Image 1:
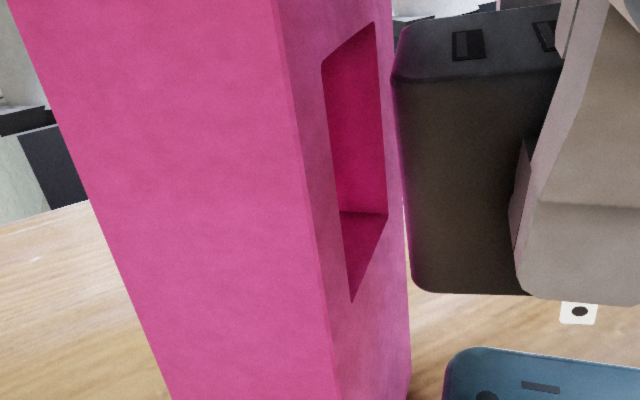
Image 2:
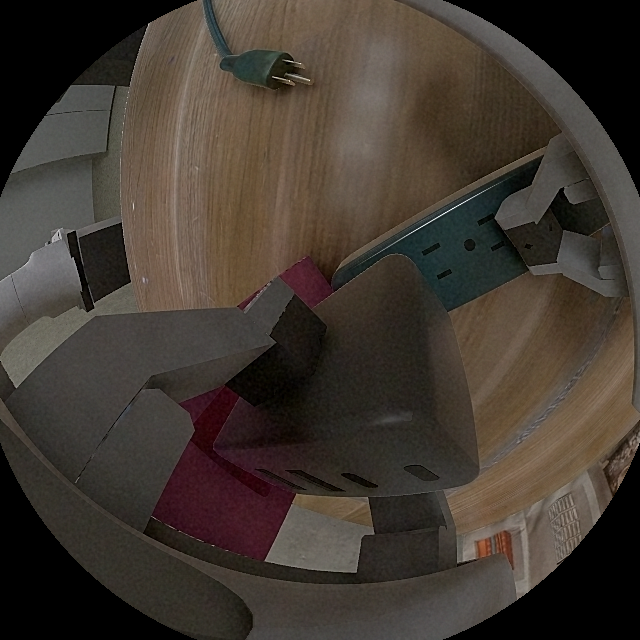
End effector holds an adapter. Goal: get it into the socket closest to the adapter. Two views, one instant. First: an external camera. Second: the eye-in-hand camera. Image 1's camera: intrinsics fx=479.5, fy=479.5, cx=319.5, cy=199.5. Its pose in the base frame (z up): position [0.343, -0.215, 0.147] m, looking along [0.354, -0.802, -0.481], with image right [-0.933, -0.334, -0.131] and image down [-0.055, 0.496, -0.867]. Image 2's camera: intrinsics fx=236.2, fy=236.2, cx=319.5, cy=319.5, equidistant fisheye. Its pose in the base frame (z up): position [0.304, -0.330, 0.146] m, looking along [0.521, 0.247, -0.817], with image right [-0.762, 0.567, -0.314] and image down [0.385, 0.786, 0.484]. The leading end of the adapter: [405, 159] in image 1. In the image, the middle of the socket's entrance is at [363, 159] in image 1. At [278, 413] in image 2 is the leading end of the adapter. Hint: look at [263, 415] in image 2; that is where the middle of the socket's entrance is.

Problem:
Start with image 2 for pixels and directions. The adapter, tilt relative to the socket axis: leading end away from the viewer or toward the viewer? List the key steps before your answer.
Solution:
Leading end at [278, 413]
50 mm back along its center line: [435, 353]
If it were straight, that would be at [445, 367]
The difference has a component of 3.4 px toward the viewer
At about 0.72 px/mm, that's 3.4 / 0.72 = 4.7 mm
Its back end leans asin(4.7 / 50) = 5° that way, so its leading end points away from the viewer
Answer: Away

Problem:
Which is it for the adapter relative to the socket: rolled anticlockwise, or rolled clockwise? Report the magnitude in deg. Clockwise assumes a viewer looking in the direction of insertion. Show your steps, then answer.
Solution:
Across its leading end, its midline runs from [245, 388] to [308, 433]
Matched to the socket, that would run from [248, 384] to [306, 437]
So it's rolled about 7° anticlockwise
Answer: 7 degrees anticlockwise

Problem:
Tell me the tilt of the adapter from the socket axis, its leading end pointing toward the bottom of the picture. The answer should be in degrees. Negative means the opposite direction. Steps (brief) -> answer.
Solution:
Leading end at [278, 413]
50 mm back along its center line: [435, 353]
If it were straight, that would be at [445, 367]
The difference has a component of 16.5 px toward the top of the picture
At about 5.06 px/mm, that's 16.5 / 5.06 = 3.3 mm
Its back end leans asin(3.3 / 50) = 4° that way, so its leading end points toward the bottom of the picture
Answer: 4

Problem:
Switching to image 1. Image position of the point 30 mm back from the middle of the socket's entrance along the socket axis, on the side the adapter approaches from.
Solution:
[529, 163]

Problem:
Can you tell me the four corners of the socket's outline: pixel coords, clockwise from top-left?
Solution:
[319, 61], [374, 18], [388, 216], [351, 305]

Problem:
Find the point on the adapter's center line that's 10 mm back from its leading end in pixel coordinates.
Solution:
[459, 156]

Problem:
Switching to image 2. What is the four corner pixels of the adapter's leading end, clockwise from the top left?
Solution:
[273, 341], [324, 385], [288, 492], [210, 451]

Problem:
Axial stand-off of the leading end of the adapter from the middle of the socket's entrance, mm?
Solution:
8.3 mm

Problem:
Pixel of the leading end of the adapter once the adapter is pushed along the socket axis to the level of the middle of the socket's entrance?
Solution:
[262, 416]

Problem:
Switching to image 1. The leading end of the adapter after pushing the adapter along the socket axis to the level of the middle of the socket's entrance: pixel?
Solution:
[363, 158]

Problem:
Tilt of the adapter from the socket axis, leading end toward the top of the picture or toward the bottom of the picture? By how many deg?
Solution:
4 degrees down

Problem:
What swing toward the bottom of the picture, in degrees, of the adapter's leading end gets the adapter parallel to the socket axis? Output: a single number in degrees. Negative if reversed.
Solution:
-4

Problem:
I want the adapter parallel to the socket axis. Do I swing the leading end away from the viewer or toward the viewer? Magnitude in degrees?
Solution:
5 degrees away
